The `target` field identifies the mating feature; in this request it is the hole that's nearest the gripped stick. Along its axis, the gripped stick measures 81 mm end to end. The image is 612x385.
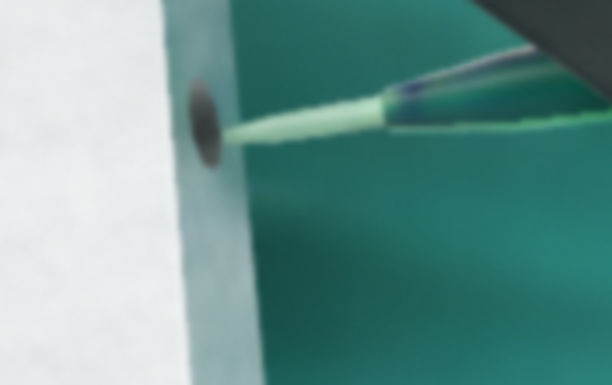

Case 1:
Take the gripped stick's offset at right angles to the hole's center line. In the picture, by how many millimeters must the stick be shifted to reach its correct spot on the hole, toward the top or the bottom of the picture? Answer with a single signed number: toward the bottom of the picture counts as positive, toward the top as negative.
-1.3 mm
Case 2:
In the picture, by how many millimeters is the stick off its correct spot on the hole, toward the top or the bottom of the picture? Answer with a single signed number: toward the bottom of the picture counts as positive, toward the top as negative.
+1.3 mm
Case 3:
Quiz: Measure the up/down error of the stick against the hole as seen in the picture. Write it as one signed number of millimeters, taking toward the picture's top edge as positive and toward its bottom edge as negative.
-1.3 mm
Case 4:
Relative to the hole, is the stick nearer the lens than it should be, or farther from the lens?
Nearer
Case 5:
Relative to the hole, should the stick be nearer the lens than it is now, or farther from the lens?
Farther
